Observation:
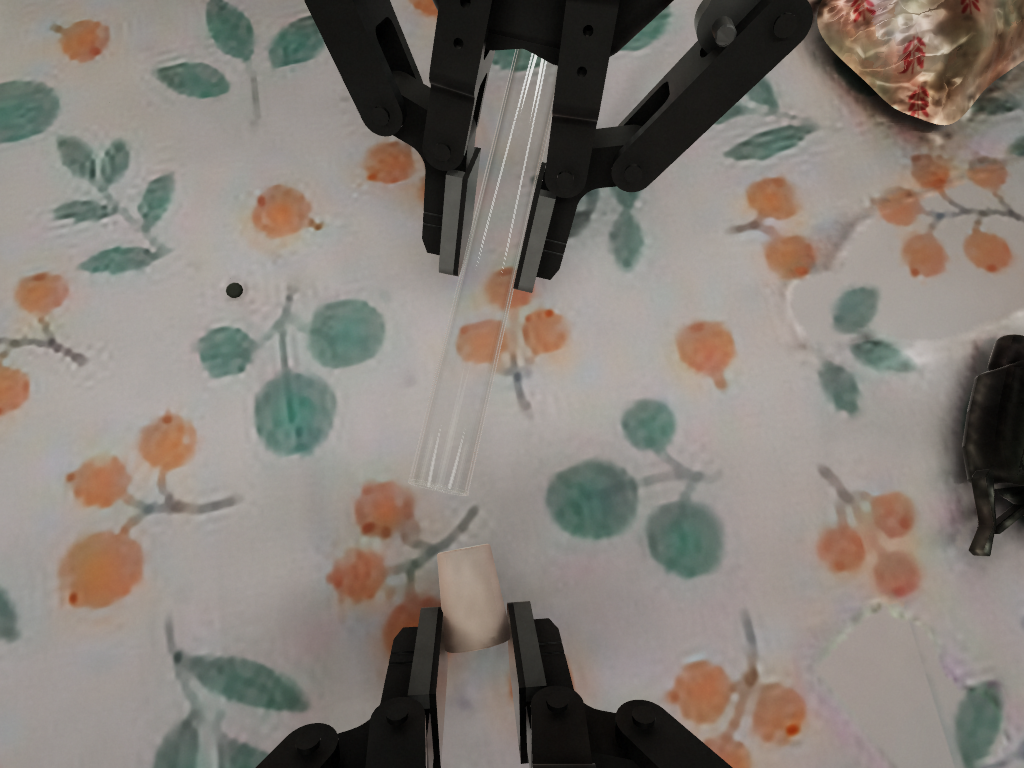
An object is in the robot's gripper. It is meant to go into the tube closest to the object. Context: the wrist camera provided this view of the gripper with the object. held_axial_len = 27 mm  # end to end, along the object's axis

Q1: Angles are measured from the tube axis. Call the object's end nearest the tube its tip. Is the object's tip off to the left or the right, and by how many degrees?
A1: The left, 22°

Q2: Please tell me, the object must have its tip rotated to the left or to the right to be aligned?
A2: To the right.

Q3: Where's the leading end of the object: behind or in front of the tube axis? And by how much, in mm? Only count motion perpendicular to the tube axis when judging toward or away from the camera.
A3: Hard to tell from this view: somewhere between 17.0 mm in front and 5.0 mm behind. A closer look or another angle would help.

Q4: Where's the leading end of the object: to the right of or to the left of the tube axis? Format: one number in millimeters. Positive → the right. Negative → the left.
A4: 11.6

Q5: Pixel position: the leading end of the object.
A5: (463, 548)

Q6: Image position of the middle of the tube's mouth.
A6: (438, 489)

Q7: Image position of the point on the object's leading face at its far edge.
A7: (462, 547)

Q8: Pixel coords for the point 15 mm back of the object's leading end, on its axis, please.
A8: (471, 600)

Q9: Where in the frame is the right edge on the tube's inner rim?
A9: (464, 495)

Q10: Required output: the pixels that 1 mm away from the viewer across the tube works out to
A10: 0.2

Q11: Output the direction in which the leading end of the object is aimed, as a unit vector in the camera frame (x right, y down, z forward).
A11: [-0.18, -0.96, 0.23]

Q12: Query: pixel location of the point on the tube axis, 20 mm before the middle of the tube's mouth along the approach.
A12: (423, 553)

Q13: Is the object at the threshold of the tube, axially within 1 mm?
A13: no

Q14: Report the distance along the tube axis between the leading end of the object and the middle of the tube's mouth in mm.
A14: 15.7 mm

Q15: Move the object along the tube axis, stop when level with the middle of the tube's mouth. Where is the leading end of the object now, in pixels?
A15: (475, 495)

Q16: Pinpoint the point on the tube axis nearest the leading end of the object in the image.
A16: (426, 539)

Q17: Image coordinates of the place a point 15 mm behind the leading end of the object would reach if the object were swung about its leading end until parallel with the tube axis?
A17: (452, 600)

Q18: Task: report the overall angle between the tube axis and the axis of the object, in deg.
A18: 22
